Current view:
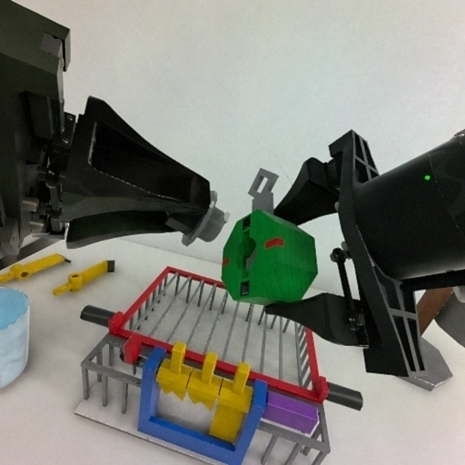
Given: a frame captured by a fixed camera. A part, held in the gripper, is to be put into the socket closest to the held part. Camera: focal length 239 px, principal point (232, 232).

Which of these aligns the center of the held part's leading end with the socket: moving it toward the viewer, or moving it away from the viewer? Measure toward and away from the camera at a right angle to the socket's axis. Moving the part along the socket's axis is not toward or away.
away
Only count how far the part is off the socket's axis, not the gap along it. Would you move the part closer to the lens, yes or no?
No
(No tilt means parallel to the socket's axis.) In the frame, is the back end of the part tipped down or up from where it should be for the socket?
up
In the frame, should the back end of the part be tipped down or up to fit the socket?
down
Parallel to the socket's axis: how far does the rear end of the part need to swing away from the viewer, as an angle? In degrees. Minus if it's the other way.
-9
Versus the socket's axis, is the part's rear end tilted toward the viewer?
no
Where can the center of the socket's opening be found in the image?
(245, 253)
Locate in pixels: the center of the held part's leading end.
(217, 228)
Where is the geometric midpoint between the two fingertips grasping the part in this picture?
(196, 208)
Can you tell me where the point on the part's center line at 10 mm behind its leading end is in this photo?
(204, 221)
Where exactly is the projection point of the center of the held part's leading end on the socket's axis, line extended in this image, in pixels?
(211, 243)
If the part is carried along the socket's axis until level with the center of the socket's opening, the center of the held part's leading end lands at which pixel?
(251, 239)
